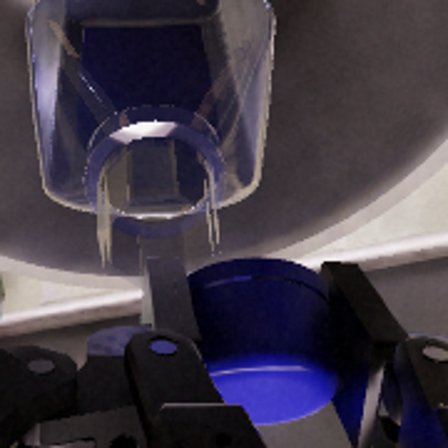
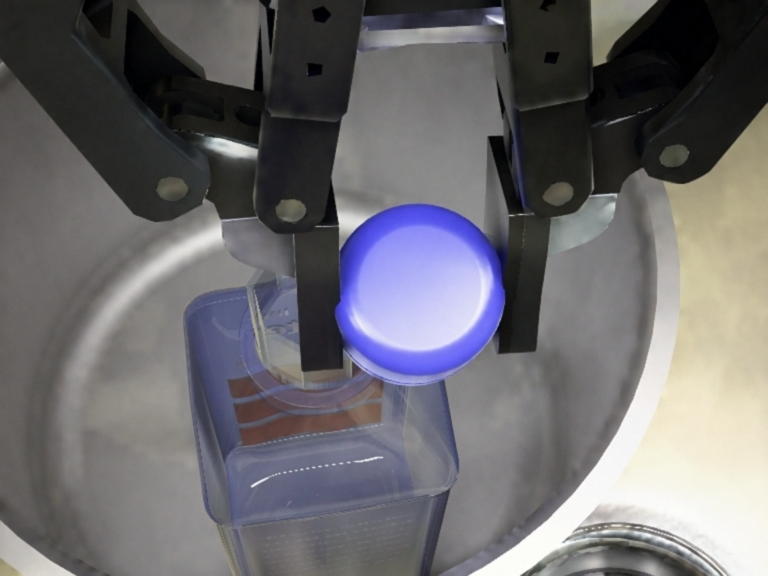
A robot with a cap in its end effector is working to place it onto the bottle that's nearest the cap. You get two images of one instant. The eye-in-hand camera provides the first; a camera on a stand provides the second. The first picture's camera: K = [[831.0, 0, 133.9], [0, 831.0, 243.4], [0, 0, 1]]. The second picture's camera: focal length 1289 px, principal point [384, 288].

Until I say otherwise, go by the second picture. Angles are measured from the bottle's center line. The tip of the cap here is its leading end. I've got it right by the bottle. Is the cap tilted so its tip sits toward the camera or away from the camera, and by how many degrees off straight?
Tip away from the camera, 17.2°

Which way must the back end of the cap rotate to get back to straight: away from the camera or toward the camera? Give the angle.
Away from the camera, 17.2°

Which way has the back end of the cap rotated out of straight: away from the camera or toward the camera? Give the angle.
Toward the camera, 17.2°

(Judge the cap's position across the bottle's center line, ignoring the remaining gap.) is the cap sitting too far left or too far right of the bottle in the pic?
too far right

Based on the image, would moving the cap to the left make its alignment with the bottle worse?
No

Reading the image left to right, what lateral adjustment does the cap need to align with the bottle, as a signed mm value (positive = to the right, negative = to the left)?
-19 mm

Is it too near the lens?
Yes

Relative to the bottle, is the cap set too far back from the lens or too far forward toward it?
Too far forward toward the lens, 5 mm.
